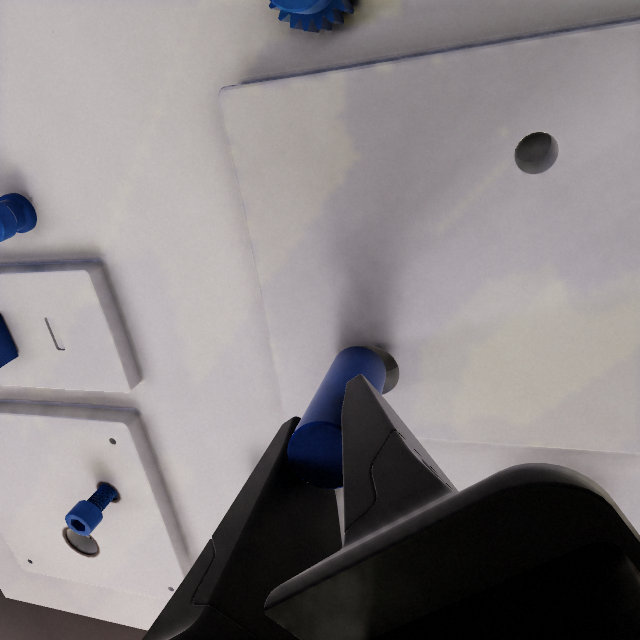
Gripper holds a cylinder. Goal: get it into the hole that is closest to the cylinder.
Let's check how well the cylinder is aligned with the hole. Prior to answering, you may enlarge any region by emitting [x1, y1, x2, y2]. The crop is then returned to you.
[200, 270, 520, 590]
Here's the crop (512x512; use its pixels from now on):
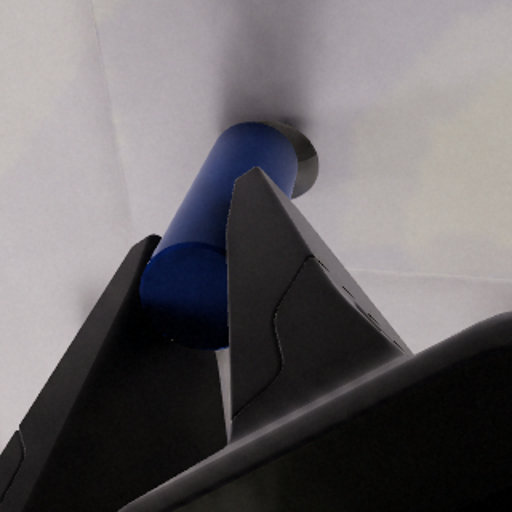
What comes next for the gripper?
Swing the cylinder's tail end 13° farther from the camera, pivoting on its leading end. Shift the cylinder 3.1 mm right. Then slide it straight in.
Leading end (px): [254, 161]
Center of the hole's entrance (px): [272, 162]
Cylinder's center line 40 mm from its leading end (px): [213, 265]
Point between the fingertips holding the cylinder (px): [212, 233]
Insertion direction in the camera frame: [0.28, -0.45, 0.85]
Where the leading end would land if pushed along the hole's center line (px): [257, 154]
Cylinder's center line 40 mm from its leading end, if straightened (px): [193, 311]
